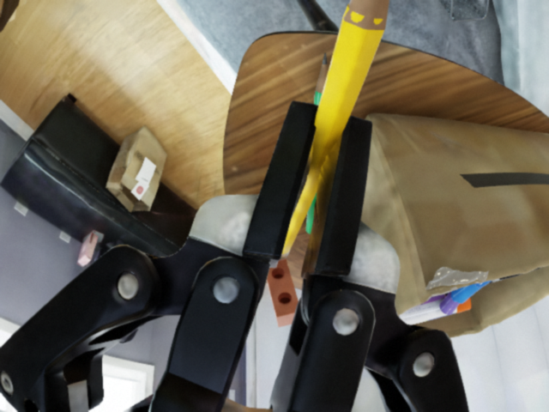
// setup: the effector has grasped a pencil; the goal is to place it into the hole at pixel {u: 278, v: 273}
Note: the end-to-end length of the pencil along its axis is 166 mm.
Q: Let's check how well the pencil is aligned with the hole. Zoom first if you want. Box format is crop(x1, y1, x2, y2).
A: crop(240, 210, 340, 310)
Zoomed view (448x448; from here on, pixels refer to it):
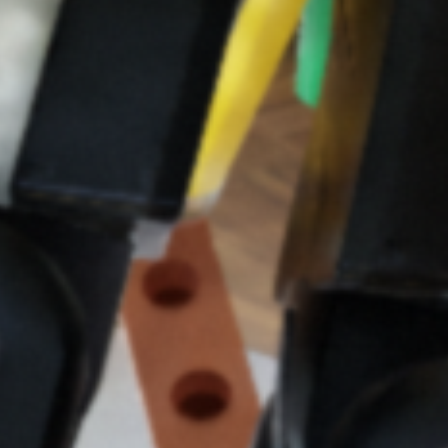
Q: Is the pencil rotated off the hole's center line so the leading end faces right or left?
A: Left
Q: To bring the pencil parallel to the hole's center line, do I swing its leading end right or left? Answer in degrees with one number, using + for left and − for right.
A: -6
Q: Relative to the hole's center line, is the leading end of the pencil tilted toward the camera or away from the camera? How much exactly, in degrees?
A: 12 deg away
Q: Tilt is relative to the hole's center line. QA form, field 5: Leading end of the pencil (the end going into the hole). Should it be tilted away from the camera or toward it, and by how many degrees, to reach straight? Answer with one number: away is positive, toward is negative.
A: -12°
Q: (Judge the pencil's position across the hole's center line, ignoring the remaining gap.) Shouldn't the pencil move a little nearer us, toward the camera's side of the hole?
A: Yes
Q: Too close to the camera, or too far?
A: Too far.
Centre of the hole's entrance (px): (170, 283)
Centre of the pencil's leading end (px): (182, 207)
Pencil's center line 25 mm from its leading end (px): (200, 157)
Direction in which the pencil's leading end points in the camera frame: [-0.07, 0.41, 0.91]
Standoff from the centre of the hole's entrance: 11.3 mm
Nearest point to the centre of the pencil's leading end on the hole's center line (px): (167, 252)
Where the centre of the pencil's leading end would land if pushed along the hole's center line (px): (184, 240)
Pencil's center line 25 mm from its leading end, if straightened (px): (176, 118)
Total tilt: 13 deg
